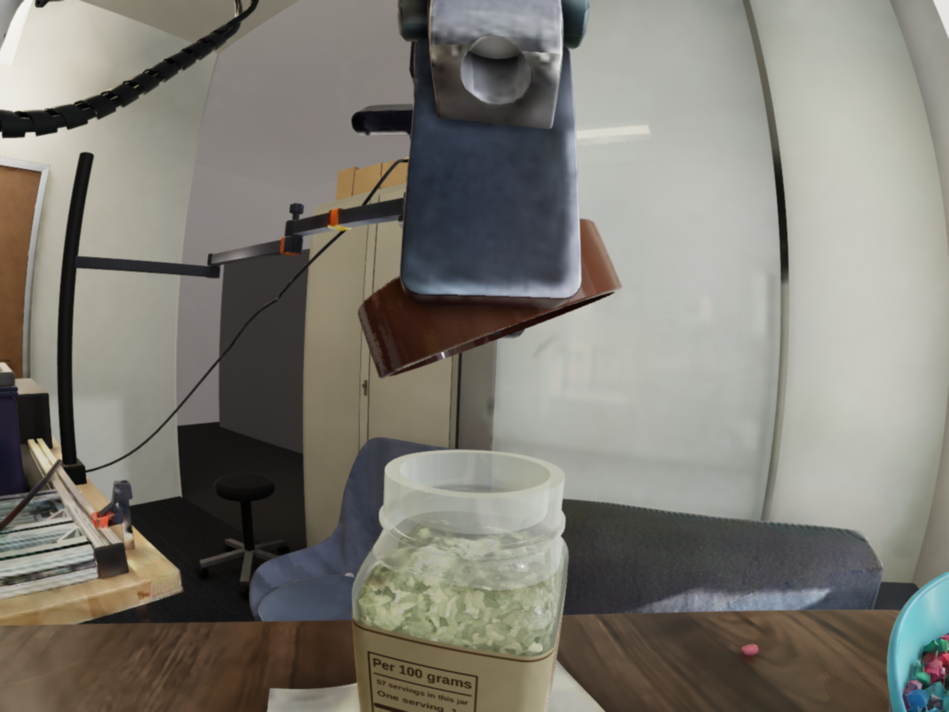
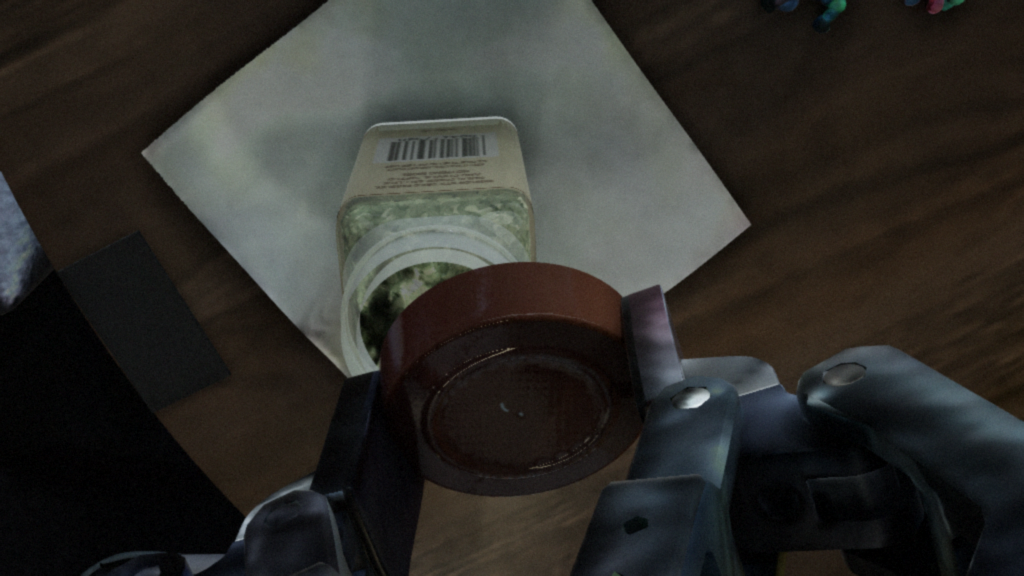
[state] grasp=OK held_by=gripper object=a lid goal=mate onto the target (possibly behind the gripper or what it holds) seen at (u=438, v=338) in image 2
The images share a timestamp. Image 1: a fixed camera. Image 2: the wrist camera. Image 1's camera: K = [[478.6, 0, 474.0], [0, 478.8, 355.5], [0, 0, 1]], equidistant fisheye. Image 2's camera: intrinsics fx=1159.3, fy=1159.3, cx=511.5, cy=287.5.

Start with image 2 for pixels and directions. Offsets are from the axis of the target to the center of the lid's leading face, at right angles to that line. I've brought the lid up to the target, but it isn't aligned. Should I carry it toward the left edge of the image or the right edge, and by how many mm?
The left edge, 13.1 mm

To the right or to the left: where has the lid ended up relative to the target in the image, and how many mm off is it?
To the right, 13.1 mm

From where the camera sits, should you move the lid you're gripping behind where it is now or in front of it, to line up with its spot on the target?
Behind

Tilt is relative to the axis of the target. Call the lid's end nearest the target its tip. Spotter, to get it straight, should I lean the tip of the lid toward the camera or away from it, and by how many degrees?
Away from the camera, 22.6°

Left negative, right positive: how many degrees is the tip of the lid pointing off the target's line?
-4.6°
